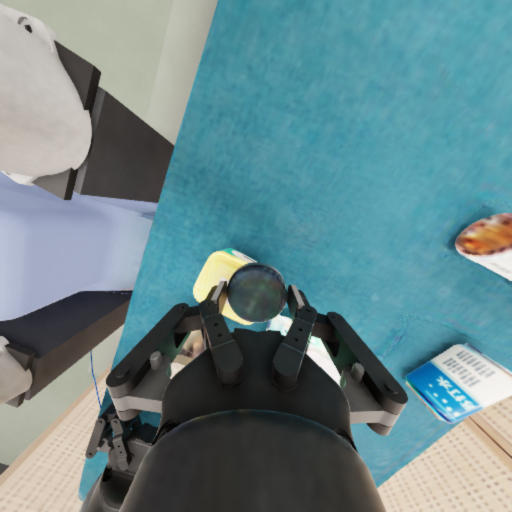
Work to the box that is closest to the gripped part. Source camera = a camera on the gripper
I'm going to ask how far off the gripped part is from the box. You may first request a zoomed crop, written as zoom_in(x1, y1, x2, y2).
zoom_in(110, 170, 340, 400)
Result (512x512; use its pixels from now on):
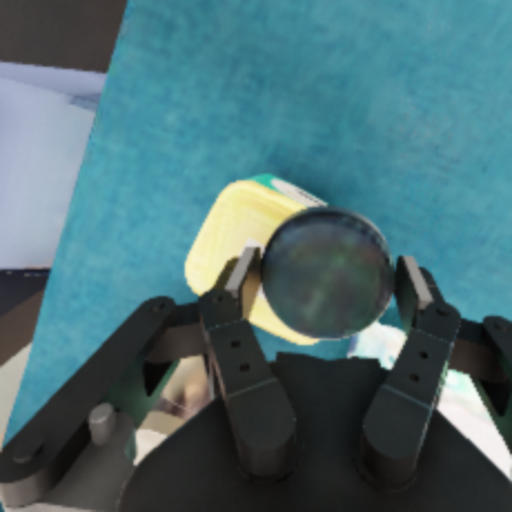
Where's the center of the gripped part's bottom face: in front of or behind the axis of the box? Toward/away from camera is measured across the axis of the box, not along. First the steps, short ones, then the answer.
Leading end at (326, 268), box at (274, 275)
Gap along the axis ≈ 2.0 mm
Pushed straight on, it lands at (326, 266)
Its miss has a component of 18.6 px toward the viewer
Scale that way ≈ 1.73 px/mm
Offset = 18.6 / 1.73 = 10.8 mm
Answer: In front
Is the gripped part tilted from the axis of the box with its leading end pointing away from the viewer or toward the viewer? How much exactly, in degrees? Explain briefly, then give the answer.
Leading end at (326, 268)
10 mm back along its center line: (326, 277)
If it were straight, that would be at (326, 277)
The difference has a component of 0.4 px toward the viewer
At about 1.86 px/mm, that's 0.4 / 1.86 = 0.2 mm
Its tail end leans asin(0.2 / 10) = 1° that way, so its leading end points away from the viewer
Answer: 1° away
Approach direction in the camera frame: [0.03, -0.26, 0.96]
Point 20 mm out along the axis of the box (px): (267, 296)
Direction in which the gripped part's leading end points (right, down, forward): [0.02, -0.24, 0.97]
